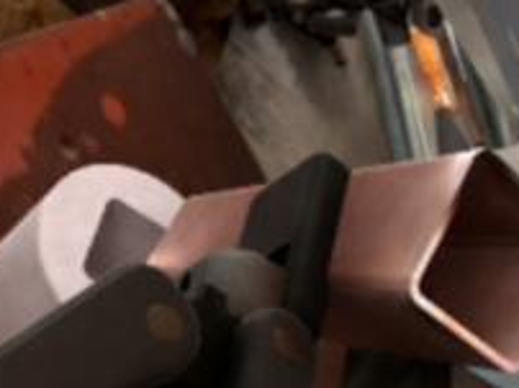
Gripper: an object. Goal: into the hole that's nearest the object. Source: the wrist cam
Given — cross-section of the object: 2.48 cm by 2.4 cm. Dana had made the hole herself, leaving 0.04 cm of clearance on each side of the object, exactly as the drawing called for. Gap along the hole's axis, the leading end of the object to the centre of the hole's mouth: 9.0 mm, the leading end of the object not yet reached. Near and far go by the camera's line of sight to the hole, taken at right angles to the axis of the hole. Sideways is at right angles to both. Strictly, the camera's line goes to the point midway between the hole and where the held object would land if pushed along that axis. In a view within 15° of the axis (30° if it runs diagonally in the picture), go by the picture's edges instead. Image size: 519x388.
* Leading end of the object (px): (202, 259)
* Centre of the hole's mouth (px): (137, 256)
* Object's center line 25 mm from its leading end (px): (245, 259)
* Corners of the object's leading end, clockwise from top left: (189, 191), (261, 244), (214, 325), (138, 276)
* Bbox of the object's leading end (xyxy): [138, 191, 261, 325]
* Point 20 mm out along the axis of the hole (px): (181, 222)
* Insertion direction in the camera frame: [-0.62, 0.39, 0.68]
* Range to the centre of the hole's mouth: 21.6 cm
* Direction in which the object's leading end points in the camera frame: [-0.46, -0.01, 0.89]
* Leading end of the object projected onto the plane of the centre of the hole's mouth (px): (182, 273)
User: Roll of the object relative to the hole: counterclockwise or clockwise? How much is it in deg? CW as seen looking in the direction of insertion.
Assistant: Clockwise, 3°
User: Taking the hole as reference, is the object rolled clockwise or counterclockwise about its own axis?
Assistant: Clockwise
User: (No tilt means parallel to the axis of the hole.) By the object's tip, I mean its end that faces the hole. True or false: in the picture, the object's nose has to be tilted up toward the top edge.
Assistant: False
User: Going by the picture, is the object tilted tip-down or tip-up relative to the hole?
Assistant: tip-up
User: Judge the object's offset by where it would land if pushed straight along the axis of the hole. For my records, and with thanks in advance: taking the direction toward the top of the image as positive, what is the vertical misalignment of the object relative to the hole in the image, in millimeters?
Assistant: -10.2 mm
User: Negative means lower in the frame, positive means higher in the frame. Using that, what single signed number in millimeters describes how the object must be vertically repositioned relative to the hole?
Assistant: +10.2 mm
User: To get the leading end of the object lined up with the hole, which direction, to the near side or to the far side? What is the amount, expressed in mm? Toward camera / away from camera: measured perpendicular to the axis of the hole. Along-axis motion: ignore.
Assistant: Near side, 8.8 mm
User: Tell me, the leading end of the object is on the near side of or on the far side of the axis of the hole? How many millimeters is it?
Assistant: Far side, 8.8 mm
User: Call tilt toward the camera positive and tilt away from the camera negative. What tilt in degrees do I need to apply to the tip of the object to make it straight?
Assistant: +25°
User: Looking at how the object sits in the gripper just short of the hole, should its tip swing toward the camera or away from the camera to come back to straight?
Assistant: Its tip should swing 25° toward the camera.
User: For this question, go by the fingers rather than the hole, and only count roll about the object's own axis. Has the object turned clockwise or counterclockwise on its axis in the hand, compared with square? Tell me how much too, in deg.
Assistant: Clockwise, 1°
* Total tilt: 28°
